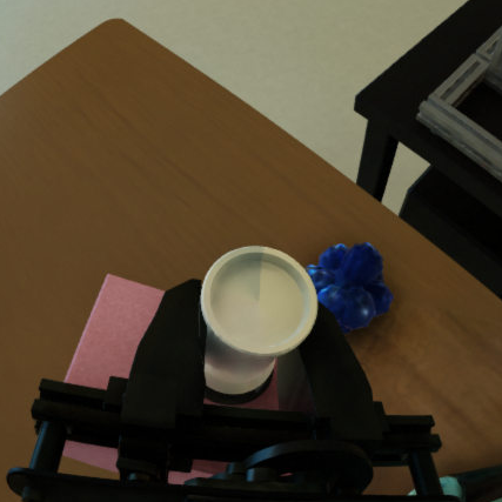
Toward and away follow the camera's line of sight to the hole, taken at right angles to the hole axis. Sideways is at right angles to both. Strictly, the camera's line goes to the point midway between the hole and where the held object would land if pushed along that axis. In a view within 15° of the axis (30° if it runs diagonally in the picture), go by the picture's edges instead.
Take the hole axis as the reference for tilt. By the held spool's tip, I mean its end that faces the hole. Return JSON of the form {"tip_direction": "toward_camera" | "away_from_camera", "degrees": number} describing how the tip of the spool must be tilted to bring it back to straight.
{"tip_direction": "toward_camera", "degrees": 15.2}
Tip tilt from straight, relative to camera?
15.2° away from the camera.
